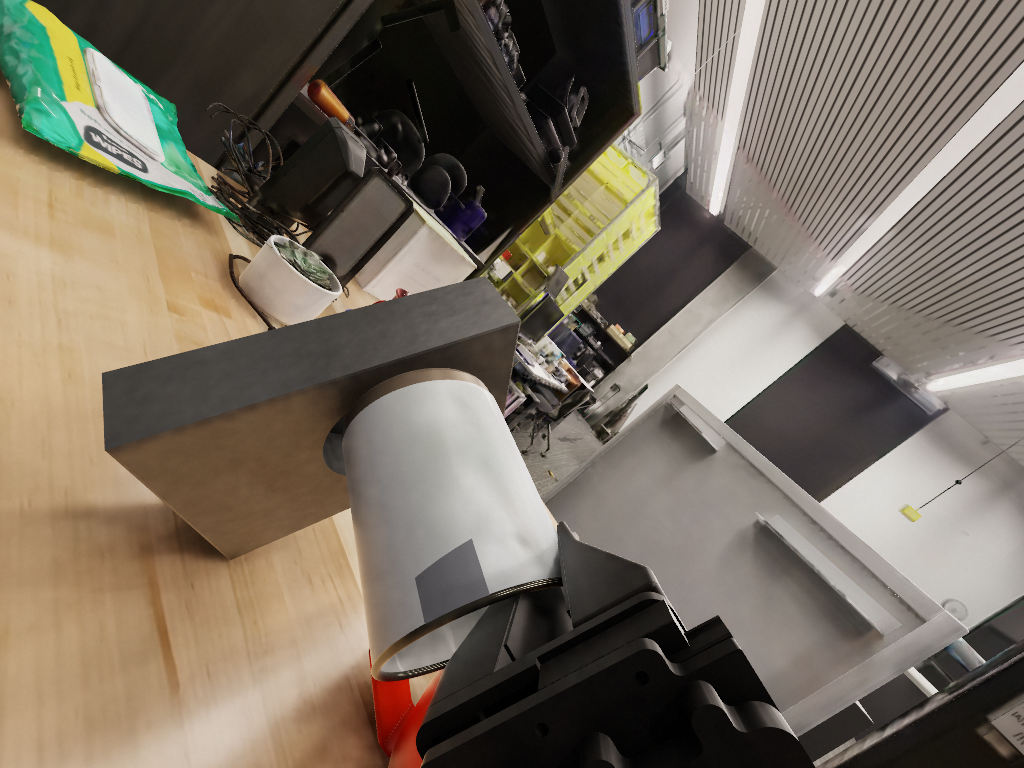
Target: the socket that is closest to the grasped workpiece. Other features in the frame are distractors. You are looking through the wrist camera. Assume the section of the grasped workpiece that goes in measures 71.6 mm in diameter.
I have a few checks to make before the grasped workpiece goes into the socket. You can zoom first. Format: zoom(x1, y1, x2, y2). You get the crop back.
zoom(130, 220, 620, 710)
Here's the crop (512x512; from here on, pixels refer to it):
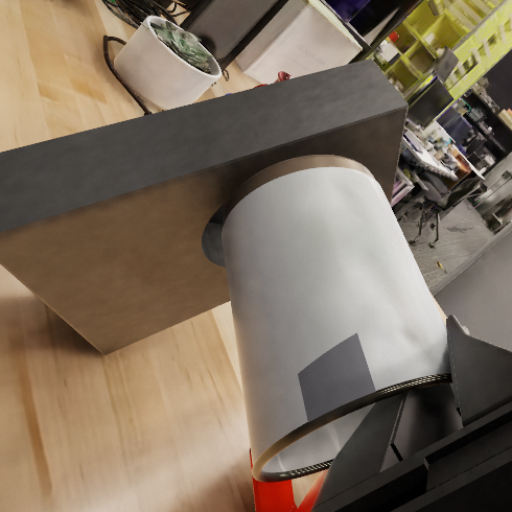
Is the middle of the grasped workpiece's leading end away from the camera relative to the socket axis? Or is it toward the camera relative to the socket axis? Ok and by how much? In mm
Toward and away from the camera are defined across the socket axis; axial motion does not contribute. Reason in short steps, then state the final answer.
Leading end at (302, 205), socket at (279, 221)
Gap along the axis ≈ 9.0 mm
Pushed straight in, it lands at (295, 191)
Its miss has a component of 20.4 px toward the camera
Scale that way ≈ 1.18 px/mm
Offset = 20.4 / 1.18 = 17.3 mm
Answer: Toward, 17.3 mm
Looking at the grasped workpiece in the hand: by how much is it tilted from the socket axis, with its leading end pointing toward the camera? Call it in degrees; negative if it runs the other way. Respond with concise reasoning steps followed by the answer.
Leading end at (302, 205)
50 mm back along its center line: (332, 304)
If it were straight, that would be at (353, 298)
The difference has a component of 3.2 px toward the camera
At about 0.92 px/mm, that's 3.2 / 0.92 = 3.5 mm
Its rear end leans asin(3.5 / 50) = 4° that way, so its leading end points away from the camera
Answer: -4
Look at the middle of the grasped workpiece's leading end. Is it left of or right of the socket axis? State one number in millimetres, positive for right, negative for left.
12.8
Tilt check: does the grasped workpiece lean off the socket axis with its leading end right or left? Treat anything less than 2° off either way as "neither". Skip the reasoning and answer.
Right
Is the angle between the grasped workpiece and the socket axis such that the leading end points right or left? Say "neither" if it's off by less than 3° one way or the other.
Right
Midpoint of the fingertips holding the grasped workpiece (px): (444, 337)
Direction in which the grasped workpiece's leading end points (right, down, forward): [-0.36, -0.72, 0.60]
